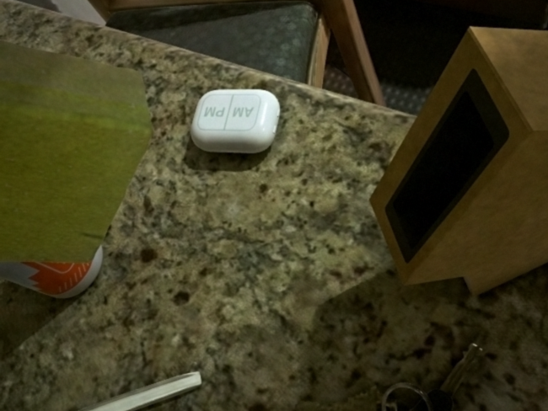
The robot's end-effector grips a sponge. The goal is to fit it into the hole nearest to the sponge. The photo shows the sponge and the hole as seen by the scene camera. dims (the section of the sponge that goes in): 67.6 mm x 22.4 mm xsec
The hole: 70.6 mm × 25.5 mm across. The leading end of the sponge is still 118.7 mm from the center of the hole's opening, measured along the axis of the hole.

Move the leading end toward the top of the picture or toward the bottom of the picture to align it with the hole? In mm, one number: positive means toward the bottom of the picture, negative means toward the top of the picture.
+7
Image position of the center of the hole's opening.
(436, 178)
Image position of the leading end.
(117, 178)
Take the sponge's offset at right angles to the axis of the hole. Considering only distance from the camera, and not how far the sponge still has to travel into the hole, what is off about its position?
It is too close to the camera
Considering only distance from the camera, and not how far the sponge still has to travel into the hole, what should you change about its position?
Move it farther from the camera
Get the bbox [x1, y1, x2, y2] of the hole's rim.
[391, 89, 496, 251]
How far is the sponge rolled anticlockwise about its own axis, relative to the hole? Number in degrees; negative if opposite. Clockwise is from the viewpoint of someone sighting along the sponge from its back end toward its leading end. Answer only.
0
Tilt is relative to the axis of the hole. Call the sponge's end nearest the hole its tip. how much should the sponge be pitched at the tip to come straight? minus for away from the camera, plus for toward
+13°
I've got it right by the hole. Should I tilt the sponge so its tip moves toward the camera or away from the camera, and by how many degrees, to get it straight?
Tip toward the camera, 13°
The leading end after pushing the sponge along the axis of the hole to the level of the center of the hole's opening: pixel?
(445, 160)
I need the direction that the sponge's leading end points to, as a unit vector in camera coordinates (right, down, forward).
[0.80, 0.04, 0.59]
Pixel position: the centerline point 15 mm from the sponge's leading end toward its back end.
(63, 173)
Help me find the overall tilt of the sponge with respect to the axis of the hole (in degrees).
16
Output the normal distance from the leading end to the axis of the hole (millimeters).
10
